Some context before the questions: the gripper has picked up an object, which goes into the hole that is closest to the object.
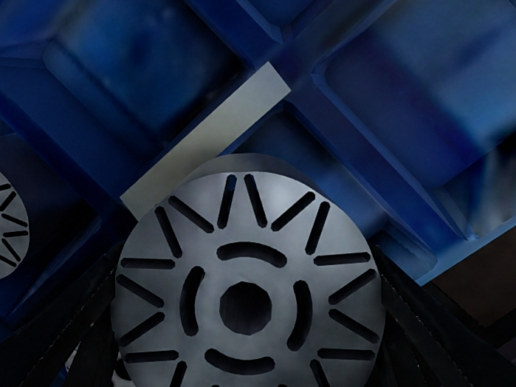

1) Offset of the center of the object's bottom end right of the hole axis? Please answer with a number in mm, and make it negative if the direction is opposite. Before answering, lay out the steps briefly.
Leading end at [246, 243], hole at [283, 243]
Gap along the axis ≈ 22.8 mm
Pushed straight in, it lands at [251, 214]
Its miss has a component of 33.4 px left
Scale that way ≈ 2.05 px/mm
Offset = 33.4 / 2.05 = 16.3 mm
So: -16.3

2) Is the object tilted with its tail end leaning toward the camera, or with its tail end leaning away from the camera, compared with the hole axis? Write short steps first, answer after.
Leading end at [246, 243]
30 mm back along its center line: [246, 285]
If it were straight, that would be at [237, 302]
The difference has a component of 15.9 px toward the camera
At about 2.81 px/mm, that's 15.9 / 2.81 = 5.7 mm
Its tail end leans asin(5.7 / 30) = 11° that way, so its leading end points away from the camera
So: toward

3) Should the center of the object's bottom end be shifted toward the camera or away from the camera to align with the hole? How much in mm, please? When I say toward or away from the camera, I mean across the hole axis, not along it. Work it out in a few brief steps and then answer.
Leading end at [246, 243], hole at [283, 243]
Gap along the axis ≈ 22.8 mm
Pushed straight in, it lands at [251, 214]
Its miss has a component of 25.3 px toward the camera
Scale that way ≈ 1.86 px/mm
Offset = 25.3 / 1.86 = 13.6 mm
So: 13.6 mm away

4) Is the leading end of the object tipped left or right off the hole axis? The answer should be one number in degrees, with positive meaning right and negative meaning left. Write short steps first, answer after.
Leading end at [246, 243]
30 mm back along its center line: [246, 285]
If it were straight, that would be at [237, 302]
The difference has a component of 7.9 px right
At about 3.23 px/mm, that's 7.9 / 3.23 = 2.4 mm
Its tail end leans asin(2.4 / 30) = 5° that way, so its leading end points left
So: -5

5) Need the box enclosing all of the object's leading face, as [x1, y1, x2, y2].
[157, 153, 338, 333]

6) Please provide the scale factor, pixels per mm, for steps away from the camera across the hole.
1.8
